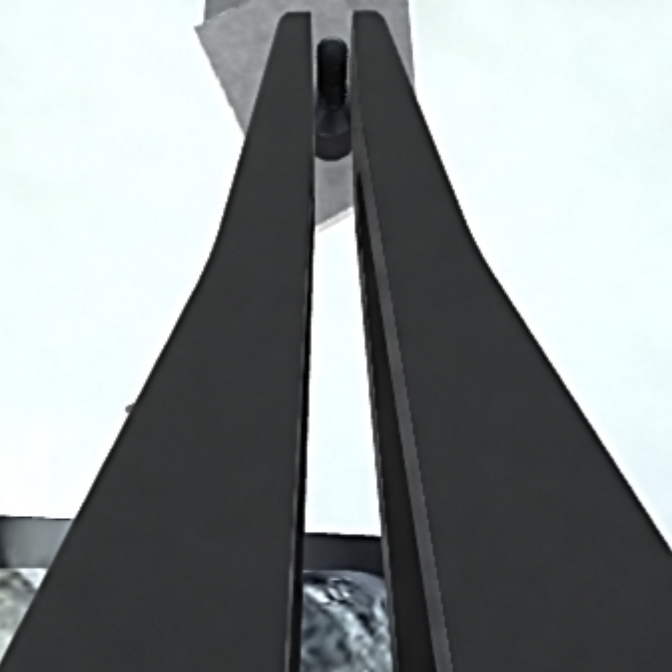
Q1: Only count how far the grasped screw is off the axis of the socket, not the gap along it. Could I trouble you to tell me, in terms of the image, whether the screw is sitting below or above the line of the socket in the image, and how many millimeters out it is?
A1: Below, 3.0 mm
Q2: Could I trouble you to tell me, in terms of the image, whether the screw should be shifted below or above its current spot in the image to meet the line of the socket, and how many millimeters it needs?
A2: Above, 3.0 mm
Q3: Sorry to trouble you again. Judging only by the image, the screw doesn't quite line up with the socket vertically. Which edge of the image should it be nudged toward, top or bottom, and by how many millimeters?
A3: Top, 3.0 mm
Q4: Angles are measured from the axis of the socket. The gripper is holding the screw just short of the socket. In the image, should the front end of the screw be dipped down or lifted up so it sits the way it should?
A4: up
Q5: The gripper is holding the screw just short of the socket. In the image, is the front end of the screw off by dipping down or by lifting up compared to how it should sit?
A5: down
